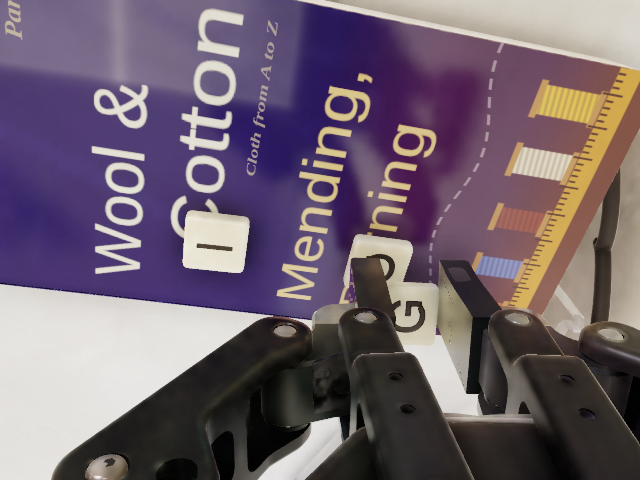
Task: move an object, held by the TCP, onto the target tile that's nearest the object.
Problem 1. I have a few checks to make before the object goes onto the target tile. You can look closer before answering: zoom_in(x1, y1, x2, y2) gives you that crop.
zoom_in(320, 220, 470, 370)
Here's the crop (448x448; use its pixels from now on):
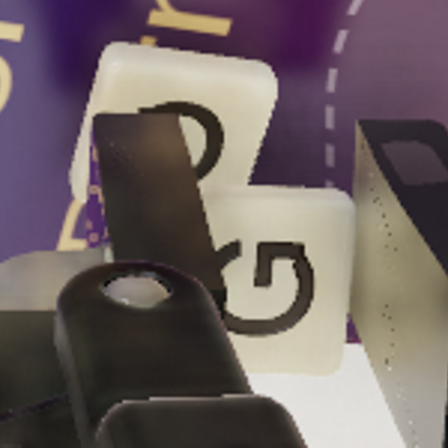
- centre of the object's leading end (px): (250, 273)
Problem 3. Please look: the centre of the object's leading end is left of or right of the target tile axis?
right
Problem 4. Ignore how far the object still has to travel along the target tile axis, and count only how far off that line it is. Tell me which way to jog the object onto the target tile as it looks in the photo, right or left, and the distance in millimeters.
Left, 3.9 millimeters
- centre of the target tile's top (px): (175, 145)
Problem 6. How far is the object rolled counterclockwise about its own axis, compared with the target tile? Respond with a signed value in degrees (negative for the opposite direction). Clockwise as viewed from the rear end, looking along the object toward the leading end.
8
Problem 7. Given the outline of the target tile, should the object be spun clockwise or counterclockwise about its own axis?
clockwise
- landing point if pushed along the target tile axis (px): (224, 186)
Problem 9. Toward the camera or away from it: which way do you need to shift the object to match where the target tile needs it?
Toward
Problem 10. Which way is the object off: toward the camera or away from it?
Away from the camera, 7.1 mm.
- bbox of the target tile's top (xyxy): [69, 59, 285, 226]
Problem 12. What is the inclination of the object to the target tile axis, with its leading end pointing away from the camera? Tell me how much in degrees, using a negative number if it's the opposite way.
19
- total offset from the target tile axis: 8.1 mm
